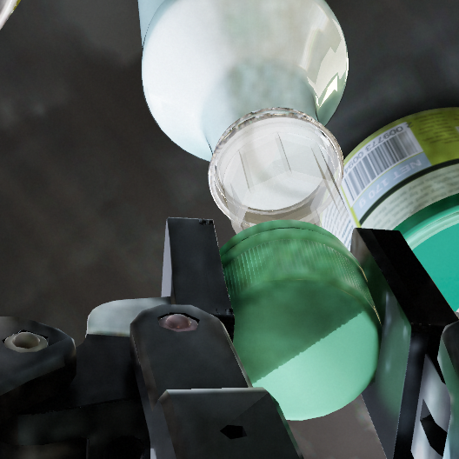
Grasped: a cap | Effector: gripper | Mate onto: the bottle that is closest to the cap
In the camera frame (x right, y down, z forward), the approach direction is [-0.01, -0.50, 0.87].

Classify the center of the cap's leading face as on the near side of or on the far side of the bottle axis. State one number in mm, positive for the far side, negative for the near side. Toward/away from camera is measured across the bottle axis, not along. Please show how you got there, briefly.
Leading end at [281, 288], bottle at [290, 221]
Gap along the axis ≈ 22.1 mm
Pushed straight on, it lands at [262, 217]
Its miss has a component of 10.8 px to the near side
Scale that way ≈ 4.71 px/mm
Offset = 10.8 / 4.71 = 2.3 mm
Answer: -2.3

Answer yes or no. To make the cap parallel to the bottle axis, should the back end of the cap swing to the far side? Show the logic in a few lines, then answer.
If it were straight, the cap would be seen about 36° from end-on
It's seen about 30° from end-on
Its back end leans 36 - 30 = 6° to the near side, so its leading end points to the far side
Answer: yes
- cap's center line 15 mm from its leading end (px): [294, 337]
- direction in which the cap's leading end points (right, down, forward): [0.02, -0.40, 0.92]
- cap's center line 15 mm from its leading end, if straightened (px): [296, 347]
